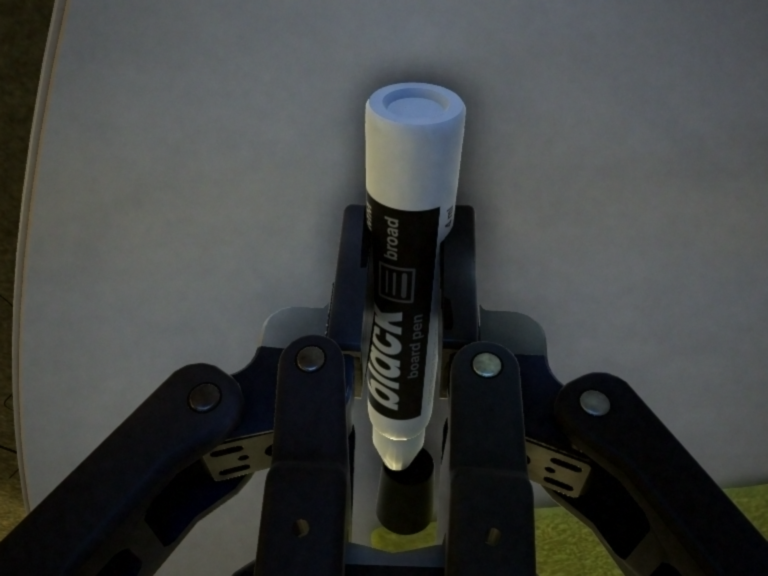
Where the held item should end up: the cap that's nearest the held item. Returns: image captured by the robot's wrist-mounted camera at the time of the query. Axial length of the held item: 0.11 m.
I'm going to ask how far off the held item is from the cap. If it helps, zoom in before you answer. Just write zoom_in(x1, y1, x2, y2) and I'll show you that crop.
zoom_in(300, 340, 520, 560)
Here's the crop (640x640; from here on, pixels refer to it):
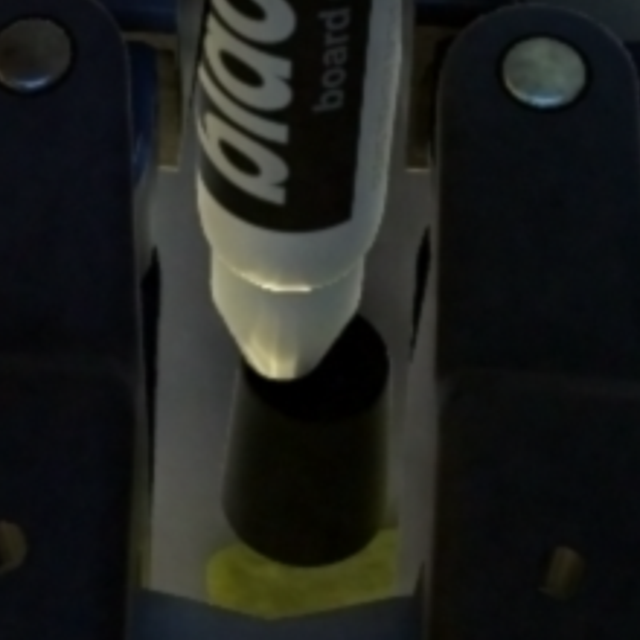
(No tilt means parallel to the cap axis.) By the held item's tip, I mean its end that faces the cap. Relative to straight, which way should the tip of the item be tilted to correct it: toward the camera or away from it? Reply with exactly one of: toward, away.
toward
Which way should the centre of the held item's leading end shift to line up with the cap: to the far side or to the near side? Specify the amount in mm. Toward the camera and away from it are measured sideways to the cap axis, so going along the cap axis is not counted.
0.5 mm to the far side
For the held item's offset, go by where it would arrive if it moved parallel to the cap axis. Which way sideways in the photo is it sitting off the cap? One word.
left
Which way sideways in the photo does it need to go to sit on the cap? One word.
right
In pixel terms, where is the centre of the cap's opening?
[315, 361]
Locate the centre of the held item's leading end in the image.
[283, 344]
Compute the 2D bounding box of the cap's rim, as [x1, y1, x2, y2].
[242, 302, 388, 423]
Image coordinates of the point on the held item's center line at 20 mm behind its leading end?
[289, 216]
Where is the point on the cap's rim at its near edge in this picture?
[311, 423]
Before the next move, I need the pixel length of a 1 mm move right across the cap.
10.0
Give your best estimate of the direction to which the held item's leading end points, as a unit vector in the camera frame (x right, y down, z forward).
[-0.02, 0.76, 0.65]
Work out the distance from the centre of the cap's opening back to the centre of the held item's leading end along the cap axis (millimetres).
2.8
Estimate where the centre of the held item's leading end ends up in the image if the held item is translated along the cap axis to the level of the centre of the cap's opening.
[281, 362]
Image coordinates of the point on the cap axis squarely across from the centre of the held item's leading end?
[317, 343]
